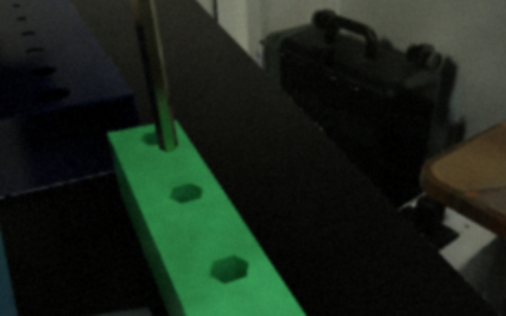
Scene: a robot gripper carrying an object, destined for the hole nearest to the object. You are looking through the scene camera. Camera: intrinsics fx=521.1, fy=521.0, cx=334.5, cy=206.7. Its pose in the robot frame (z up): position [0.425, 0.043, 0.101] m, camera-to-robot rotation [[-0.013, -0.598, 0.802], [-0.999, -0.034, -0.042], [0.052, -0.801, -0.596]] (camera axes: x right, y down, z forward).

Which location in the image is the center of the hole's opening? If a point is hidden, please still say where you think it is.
(186, 193)
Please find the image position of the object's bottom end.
(168, 149)
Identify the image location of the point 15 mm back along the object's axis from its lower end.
(161, 91)
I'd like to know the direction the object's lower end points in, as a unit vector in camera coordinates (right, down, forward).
[-0.07, 0.81, 0.58]
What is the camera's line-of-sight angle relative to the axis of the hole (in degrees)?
55.5
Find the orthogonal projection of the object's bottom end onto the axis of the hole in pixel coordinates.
(179, 143)
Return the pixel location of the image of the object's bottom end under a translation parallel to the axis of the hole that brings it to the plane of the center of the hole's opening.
(176, 199)
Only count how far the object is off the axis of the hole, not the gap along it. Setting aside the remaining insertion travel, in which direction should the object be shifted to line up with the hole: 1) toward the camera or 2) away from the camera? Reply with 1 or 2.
2
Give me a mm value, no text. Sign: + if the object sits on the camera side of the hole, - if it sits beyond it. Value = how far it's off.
2.2
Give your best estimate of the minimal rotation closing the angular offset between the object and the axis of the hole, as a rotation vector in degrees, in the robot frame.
[-1, -1, 0]
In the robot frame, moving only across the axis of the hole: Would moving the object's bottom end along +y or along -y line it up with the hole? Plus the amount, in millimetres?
1.9 mm -y
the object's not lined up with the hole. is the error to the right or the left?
to the left
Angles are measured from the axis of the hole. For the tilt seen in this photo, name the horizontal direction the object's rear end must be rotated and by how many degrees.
Left, 1.6°
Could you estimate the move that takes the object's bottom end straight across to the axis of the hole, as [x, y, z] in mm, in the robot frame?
[2.8, -1.9, 0.0]
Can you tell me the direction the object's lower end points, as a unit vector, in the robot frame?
[-0.02, 0.02, -1.00]
